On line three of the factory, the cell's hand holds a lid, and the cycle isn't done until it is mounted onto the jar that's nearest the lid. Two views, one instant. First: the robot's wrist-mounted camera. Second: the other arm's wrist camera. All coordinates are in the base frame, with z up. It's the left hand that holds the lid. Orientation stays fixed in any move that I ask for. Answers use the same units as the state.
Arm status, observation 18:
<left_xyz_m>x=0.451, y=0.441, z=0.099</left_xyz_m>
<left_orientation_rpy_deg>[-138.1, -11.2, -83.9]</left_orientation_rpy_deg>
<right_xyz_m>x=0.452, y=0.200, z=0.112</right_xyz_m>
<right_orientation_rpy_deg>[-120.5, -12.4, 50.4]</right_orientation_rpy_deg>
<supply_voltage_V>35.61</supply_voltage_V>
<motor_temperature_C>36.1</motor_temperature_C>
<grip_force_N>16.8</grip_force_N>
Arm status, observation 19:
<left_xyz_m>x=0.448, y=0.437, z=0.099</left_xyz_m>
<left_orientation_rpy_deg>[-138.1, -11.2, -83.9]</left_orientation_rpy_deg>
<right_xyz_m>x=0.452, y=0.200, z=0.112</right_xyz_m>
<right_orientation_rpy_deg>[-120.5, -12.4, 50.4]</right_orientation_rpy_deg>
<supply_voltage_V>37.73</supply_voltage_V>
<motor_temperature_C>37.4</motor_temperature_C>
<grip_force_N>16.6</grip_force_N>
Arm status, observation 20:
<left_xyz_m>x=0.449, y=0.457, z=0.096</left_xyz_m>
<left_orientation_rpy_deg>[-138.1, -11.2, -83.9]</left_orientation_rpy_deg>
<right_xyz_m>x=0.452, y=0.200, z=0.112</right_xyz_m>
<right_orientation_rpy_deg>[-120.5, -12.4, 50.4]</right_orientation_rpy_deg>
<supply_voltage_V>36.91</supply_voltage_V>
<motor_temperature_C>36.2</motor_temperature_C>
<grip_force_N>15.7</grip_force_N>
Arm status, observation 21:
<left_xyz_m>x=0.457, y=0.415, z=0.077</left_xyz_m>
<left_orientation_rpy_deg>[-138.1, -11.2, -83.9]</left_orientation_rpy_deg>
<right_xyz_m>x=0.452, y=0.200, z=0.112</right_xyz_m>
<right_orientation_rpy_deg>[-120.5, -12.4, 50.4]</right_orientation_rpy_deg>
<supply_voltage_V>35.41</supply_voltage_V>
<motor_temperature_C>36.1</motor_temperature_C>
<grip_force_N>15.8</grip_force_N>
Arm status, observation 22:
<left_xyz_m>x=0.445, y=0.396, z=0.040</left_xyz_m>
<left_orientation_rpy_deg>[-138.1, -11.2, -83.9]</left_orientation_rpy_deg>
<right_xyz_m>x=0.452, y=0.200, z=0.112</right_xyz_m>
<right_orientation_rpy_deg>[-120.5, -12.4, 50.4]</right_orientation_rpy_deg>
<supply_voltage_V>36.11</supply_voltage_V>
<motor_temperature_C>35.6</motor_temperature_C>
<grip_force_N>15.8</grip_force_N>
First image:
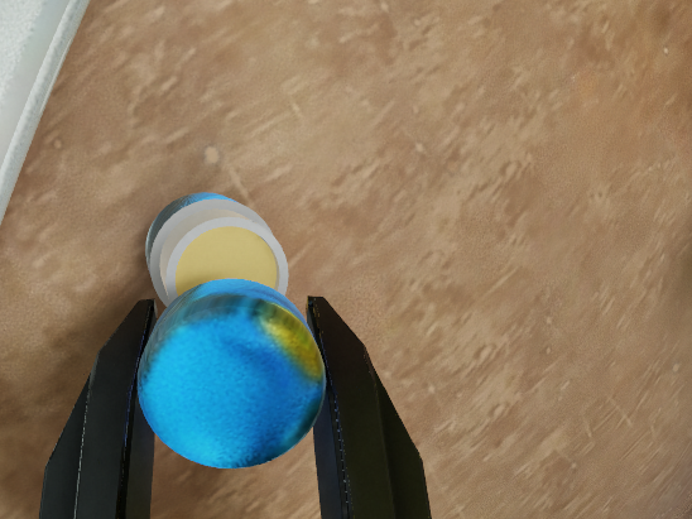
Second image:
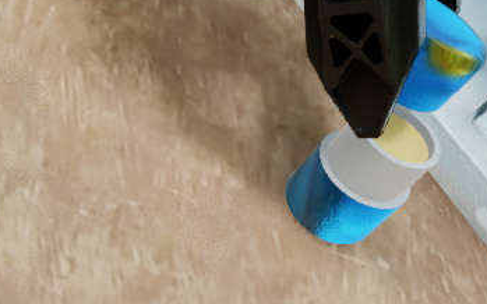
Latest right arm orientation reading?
[-120.5, -12.4, 50.4]
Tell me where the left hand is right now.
x=0.445, y=0.396, z=0.040
